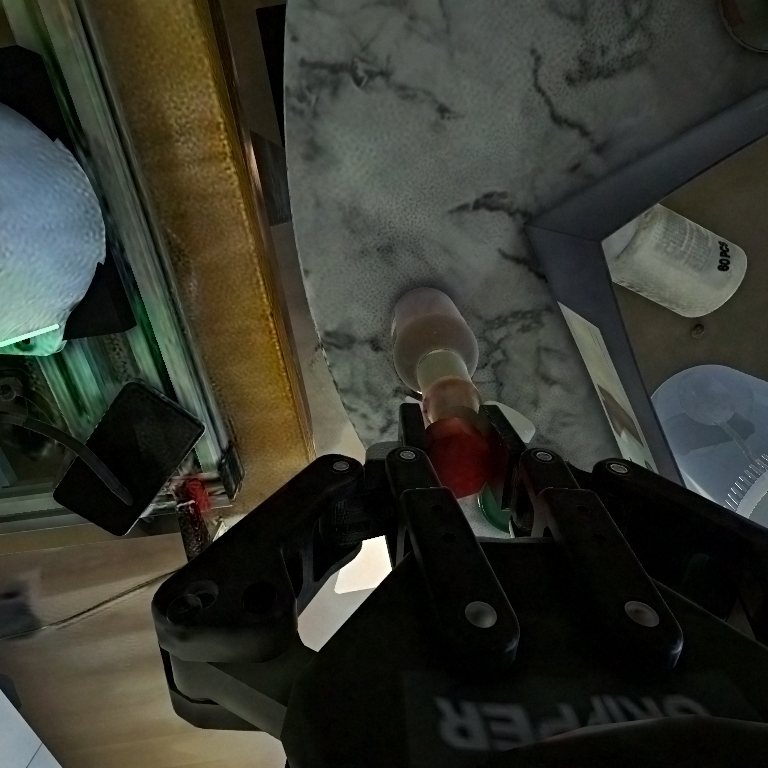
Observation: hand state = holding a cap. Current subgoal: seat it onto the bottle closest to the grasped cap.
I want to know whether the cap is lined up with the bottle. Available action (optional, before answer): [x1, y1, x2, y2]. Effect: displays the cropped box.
[360, 390, 490, 520]
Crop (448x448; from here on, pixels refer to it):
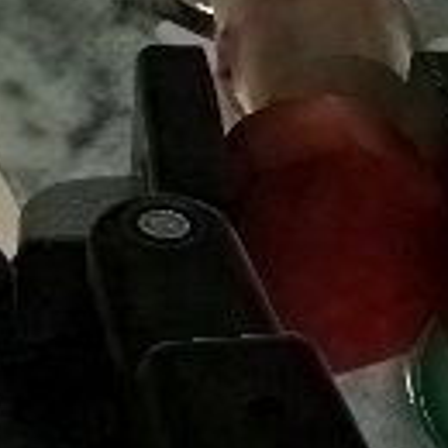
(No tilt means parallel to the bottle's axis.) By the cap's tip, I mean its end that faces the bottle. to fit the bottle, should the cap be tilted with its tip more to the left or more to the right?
right
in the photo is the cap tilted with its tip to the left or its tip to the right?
left
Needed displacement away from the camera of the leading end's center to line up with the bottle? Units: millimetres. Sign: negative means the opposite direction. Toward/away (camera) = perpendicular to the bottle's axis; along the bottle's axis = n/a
2.3
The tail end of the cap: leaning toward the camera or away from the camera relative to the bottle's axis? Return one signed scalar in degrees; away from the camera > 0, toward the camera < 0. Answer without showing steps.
-5
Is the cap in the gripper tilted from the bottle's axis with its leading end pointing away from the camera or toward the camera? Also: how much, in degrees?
5 degrees away
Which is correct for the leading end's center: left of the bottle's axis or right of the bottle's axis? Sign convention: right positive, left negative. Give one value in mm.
-5.7
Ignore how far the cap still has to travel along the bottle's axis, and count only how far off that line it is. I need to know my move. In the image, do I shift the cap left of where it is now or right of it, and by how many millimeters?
Right of it, 5.7 mm
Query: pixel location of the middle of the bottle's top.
[341, 125]
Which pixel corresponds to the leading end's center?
[309, 203]
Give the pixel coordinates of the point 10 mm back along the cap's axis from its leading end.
[327, 246]
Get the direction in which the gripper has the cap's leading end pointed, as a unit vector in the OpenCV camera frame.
[-0.03, -0.29, 0.96]
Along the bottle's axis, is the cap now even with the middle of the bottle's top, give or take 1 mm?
No
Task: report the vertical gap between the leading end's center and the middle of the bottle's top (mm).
18.4
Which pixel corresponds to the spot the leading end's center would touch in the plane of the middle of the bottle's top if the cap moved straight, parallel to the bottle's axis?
[288, 121]
